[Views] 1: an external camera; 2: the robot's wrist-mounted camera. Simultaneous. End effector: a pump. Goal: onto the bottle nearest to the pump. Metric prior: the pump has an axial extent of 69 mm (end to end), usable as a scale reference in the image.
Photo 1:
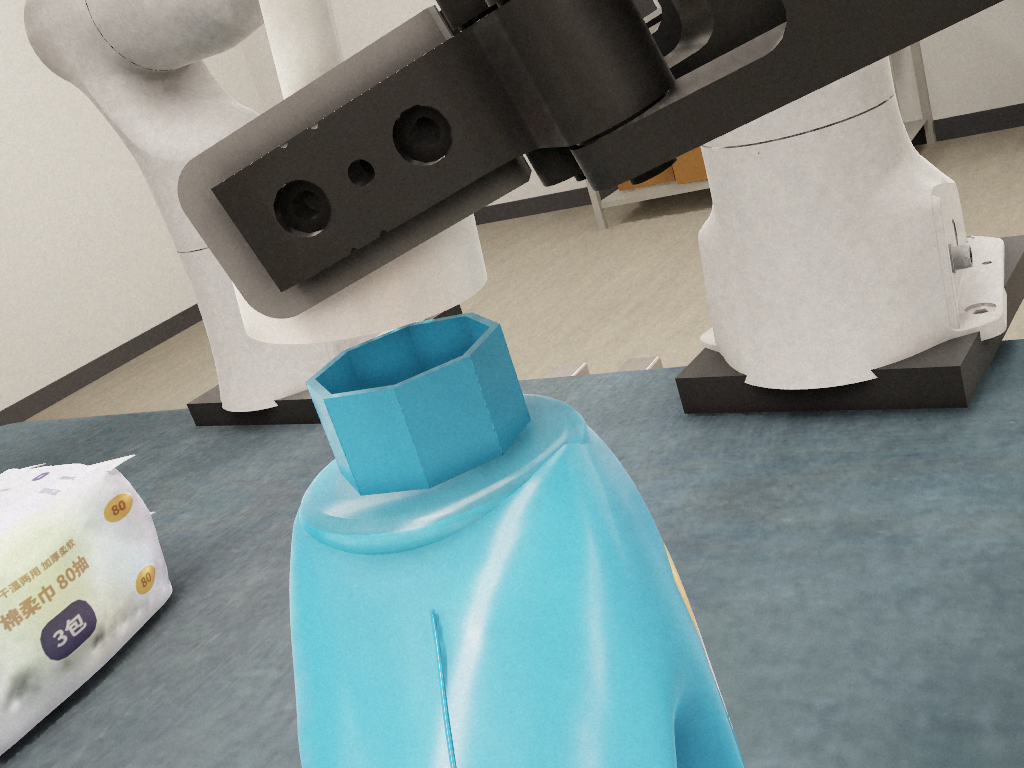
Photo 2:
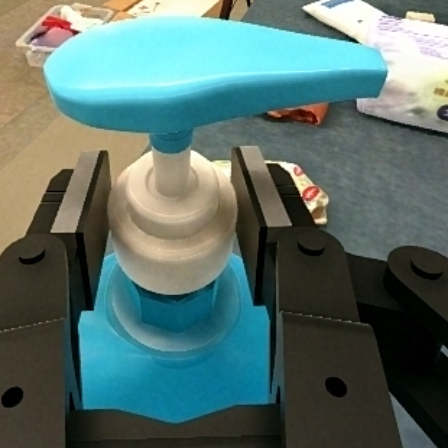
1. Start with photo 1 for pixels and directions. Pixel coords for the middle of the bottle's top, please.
[401, 352]
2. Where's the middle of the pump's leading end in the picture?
[367, 300]
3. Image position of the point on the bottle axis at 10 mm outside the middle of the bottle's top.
[379, 289]
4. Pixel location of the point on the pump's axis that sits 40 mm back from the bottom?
[298, 13]
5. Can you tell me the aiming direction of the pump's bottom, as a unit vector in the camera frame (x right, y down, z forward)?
[0.18, 0.92, 0.35]
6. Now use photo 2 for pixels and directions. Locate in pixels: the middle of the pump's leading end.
[173, 235]
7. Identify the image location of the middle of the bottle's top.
[172, 259]
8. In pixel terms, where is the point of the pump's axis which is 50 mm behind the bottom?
[170, 115]
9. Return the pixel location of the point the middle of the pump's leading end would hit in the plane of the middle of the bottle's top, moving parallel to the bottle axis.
[173, 252]
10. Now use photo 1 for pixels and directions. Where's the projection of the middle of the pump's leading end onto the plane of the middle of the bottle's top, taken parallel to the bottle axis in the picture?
[387, 356]
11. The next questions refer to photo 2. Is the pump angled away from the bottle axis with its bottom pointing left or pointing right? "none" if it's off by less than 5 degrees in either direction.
none
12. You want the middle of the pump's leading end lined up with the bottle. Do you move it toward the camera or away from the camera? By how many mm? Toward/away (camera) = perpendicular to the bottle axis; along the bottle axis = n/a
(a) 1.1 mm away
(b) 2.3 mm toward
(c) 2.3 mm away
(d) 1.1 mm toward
b
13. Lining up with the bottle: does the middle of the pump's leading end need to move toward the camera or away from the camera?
Toward
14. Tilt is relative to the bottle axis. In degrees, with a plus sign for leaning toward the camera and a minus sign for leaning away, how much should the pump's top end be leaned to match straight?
-7°
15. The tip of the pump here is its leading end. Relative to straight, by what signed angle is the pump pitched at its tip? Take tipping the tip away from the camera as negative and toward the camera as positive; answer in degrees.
-7°
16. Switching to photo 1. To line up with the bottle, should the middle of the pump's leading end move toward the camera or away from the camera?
Toward
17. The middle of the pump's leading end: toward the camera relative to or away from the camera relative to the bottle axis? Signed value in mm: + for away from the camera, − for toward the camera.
+0.8
